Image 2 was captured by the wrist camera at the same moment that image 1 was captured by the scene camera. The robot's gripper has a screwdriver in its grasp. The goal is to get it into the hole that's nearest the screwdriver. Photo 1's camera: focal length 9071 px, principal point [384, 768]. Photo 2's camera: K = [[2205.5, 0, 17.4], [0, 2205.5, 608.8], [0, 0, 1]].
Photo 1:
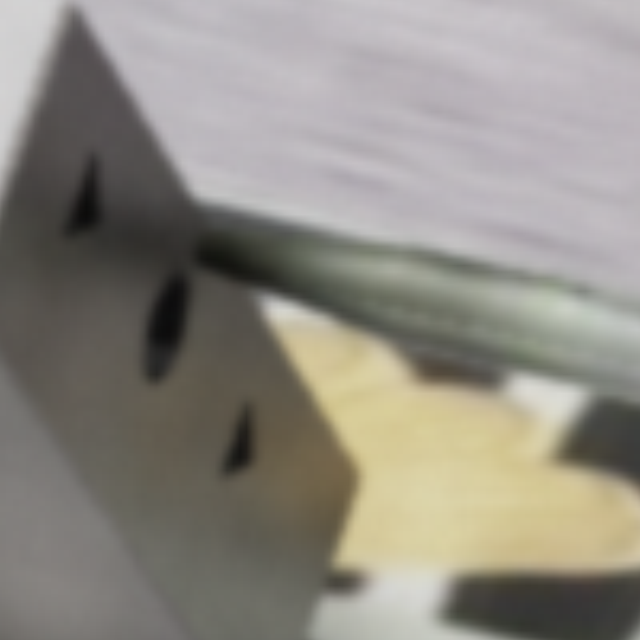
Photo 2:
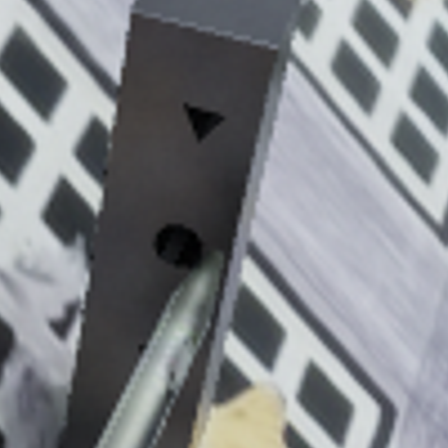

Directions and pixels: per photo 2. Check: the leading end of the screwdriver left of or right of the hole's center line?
Right

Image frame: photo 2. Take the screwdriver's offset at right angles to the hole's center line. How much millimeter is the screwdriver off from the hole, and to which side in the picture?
5.4 mm to the right

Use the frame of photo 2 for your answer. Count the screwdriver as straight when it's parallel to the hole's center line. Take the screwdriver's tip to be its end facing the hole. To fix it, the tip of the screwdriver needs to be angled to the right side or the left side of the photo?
It needs to be angled to the left side.

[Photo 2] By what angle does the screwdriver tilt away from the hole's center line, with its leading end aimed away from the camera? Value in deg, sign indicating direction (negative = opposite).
+6

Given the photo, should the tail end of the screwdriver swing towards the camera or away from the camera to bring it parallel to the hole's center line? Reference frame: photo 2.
Away

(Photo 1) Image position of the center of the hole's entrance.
[166, 327]

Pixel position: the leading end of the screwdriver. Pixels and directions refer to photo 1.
[203, 247]

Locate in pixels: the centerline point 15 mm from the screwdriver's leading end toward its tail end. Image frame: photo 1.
[414, 298]

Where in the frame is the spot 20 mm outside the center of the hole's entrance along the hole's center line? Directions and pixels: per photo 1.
[461, 401]

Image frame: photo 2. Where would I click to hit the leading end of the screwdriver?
[215, 256]

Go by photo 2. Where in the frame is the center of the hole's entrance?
[178, 246]

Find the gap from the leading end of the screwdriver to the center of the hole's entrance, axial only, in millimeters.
0.7

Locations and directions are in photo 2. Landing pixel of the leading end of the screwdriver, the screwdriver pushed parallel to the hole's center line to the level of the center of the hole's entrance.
[216, 253]

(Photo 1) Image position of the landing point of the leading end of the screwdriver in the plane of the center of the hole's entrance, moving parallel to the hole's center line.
[193, 245]

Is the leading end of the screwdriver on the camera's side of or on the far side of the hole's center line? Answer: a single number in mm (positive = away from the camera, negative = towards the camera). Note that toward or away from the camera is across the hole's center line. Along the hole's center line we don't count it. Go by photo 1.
+1.2

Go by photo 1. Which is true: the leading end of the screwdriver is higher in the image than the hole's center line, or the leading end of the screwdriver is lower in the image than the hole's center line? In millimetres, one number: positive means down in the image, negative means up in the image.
-5.4

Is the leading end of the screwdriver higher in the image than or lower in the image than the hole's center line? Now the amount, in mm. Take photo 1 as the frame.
5.4 mm higher
